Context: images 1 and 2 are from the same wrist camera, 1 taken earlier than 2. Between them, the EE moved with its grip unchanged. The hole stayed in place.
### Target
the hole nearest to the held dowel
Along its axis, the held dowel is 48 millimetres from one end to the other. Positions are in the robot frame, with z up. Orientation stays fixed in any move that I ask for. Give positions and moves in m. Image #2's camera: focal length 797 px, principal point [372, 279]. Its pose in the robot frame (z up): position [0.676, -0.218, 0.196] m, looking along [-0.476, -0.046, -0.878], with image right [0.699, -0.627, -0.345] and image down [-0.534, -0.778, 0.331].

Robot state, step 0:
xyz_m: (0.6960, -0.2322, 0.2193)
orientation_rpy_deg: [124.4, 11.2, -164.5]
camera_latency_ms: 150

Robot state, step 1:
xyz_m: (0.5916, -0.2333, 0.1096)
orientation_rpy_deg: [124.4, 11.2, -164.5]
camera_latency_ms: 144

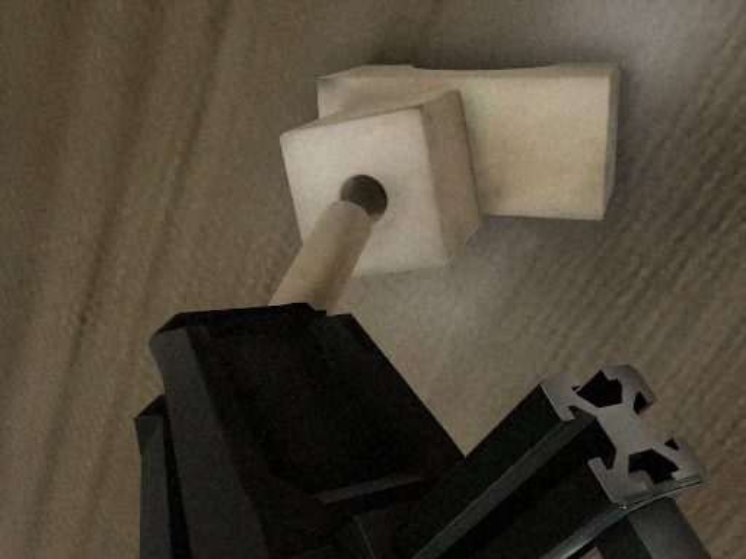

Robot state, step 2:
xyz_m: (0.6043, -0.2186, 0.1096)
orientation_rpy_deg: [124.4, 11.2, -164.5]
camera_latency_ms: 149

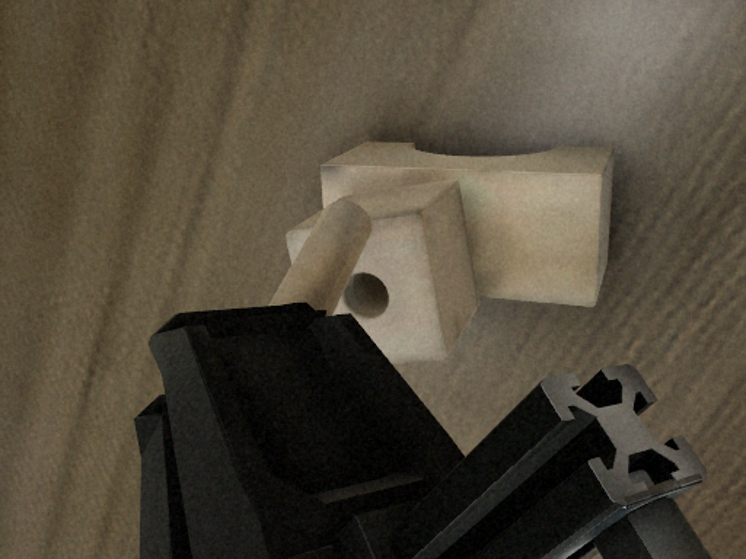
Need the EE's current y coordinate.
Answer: -0.2186
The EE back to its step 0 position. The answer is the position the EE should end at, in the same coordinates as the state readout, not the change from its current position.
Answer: (0.6960, -0.2322, 0.2193)
